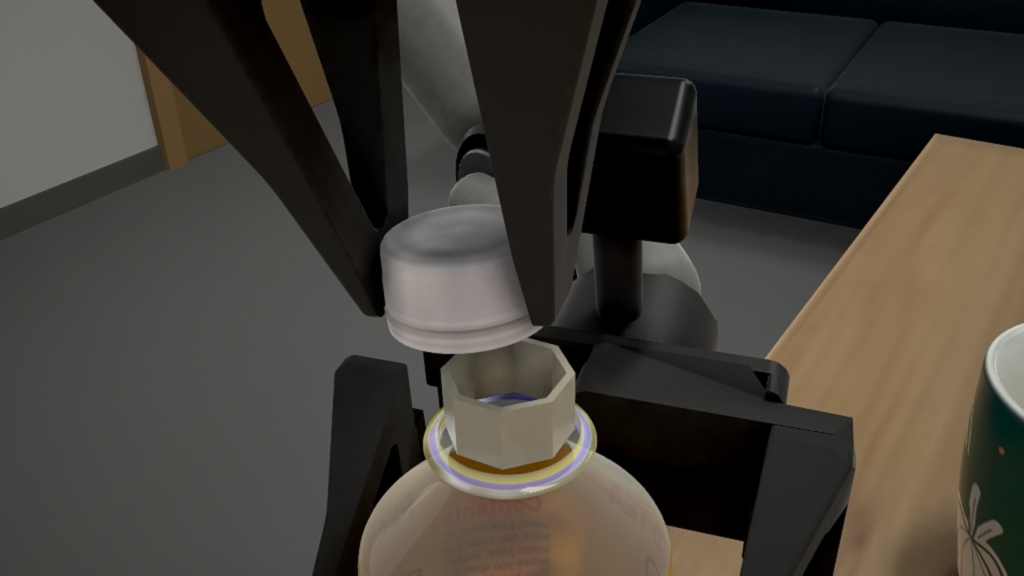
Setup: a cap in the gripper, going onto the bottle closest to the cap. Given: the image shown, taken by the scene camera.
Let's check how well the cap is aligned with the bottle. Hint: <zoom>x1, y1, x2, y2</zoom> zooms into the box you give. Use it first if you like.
<zoom>350, 100, 700, 450</zoom>
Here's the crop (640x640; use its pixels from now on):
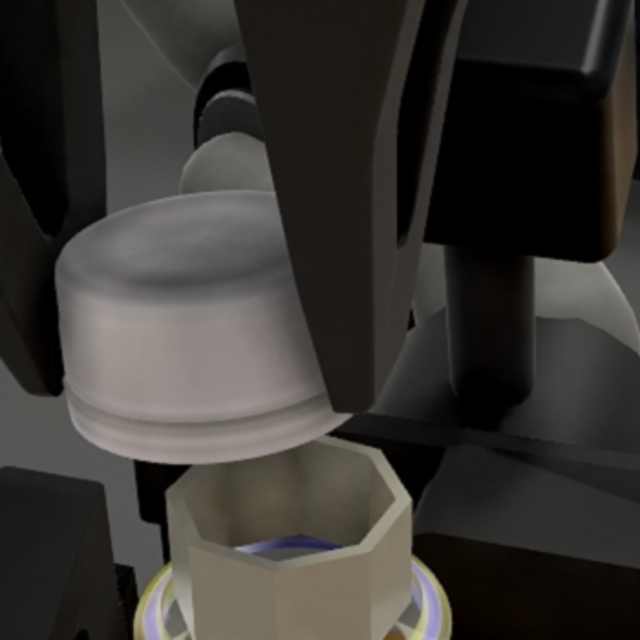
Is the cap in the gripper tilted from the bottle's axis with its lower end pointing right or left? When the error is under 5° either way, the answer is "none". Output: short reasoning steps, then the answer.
Lower end at [221, 390]
10 mm back along its center line: [209, 297]
If it were straight, that would be at [215, 301]
The difference has a component of 6.0 px left
At about 10.45 px/mm, that's 6.0 / 10.45 = 0.6 mm
Its top leans asin(0.6 / 10) = 3° that way, so its lower end points right
So: none
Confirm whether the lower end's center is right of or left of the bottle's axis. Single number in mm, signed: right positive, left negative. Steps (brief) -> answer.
Lower end at [221, 390], bottle at [287, 495]
Gap along the axis ≈ 8.1 mm
Pushed straight on, it lands at [225, 459]
Its miss has a component of 61.0 px left
Scale that way ≈ 10.1 px/mm
Offset = 61.0 / 10.1 = 6.0 mm
So: -6.0
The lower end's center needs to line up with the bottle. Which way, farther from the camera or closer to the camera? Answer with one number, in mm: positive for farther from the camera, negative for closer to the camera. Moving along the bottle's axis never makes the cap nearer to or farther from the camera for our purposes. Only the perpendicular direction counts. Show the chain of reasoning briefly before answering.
Lower end at [221, 390], bottle at [287, 495]
Gap along the axis ≈ 8.1 mm
Pushed straight on, it lands at [225, 459]
Its miss has a component of 39.7 px farther from the camera
Scale that way ≈ 5.73 px/mm
Offset = 39.7 / 5.73 = 6.9 mm
So: -6.9
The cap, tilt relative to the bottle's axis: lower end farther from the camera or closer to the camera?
Closer
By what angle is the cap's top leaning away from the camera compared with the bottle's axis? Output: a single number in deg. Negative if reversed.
6
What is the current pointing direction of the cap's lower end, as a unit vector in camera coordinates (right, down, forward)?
[0.09, 0.90, 0.42]
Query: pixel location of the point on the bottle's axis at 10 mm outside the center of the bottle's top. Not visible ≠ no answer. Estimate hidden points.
[284, 408]
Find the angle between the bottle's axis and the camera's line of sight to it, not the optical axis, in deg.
55
